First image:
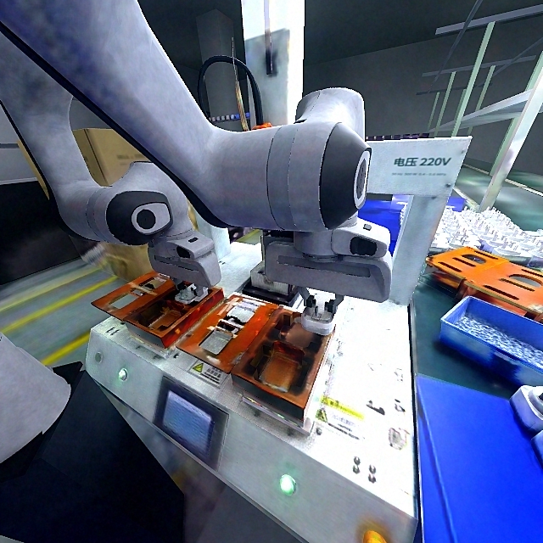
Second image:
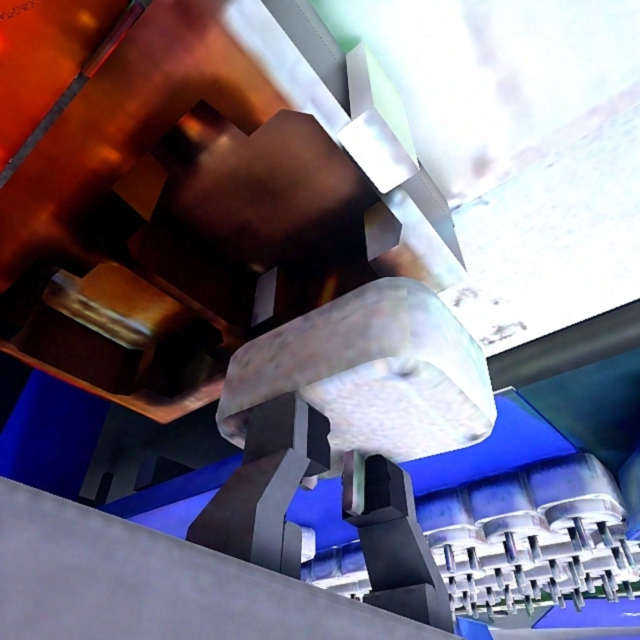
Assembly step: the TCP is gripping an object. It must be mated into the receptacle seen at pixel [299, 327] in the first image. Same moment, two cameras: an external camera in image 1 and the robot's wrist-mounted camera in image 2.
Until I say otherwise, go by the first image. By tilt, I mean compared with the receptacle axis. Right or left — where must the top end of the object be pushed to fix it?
It must be pushed to the right.

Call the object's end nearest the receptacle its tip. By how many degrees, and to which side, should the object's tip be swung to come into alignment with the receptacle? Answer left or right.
4 degrees, left

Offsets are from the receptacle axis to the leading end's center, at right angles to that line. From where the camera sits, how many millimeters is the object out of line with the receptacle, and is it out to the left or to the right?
38.7 mm, to the right

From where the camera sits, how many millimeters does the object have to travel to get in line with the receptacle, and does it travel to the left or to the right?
38.7 mm, to the left

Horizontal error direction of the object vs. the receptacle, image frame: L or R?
R

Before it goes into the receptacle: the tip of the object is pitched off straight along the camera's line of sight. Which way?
Away from the lens

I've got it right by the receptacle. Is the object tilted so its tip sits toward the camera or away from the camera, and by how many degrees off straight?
Tip away from the camera, 2°

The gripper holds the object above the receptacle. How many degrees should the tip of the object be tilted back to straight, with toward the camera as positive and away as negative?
+2°

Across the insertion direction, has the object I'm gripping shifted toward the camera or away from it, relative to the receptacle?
It has shifted toward the camera.
